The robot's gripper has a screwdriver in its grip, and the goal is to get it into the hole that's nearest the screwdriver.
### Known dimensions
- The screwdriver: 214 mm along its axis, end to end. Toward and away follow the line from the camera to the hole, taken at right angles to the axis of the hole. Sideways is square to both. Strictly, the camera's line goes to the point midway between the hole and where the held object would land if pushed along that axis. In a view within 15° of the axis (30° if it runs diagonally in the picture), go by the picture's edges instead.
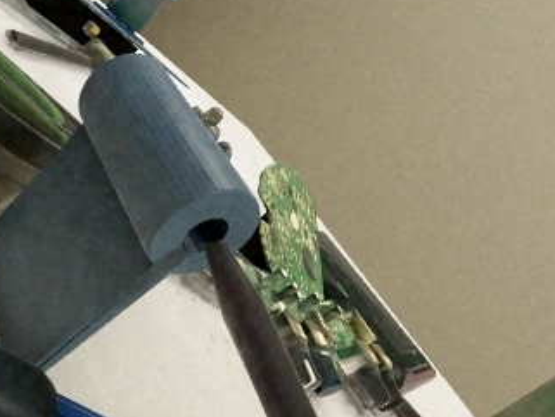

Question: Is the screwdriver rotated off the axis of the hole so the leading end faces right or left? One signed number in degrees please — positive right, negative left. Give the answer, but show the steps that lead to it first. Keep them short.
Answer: Leading end at (214, 245)
20 mm back along its center line: (260, 356)
If it were straight, that would be at (277, 350)
The difference has a component of 17.2 px left
At about 7.34 px/mm, that's 17.2 / 7.34 = 2.3 mm
Its back end leans asin(2.3 / 20) = 7° that way, so its leading end points right
Answer: 7

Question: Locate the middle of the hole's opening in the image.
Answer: (205, 236)

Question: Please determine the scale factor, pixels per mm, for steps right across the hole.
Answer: 6.2

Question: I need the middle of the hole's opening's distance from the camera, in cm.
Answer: 9.1 cm

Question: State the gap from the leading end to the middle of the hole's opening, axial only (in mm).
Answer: 2.3 mm

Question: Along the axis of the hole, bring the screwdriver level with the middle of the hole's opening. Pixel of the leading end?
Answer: (208, 234)

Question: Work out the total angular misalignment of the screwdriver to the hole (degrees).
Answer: 7°
